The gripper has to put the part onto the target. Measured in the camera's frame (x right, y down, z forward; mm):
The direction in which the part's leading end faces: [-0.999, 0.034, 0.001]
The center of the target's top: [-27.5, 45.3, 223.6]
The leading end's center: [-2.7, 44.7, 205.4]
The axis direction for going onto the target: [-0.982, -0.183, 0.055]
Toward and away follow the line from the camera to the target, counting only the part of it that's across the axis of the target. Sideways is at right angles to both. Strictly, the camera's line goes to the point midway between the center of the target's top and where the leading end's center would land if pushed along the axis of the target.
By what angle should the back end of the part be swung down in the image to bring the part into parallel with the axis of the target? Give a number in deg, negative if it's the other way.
13
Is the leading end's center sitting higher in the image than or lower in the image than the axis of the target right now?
higher
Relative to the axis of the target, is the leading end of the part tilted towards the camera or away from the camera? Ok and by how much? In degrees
0 degrees
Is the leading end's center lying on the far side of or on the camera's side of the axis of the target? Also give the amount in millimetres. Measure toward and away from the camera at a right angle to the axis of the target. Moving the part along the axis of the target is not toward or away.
camera's side, 17.6 mm
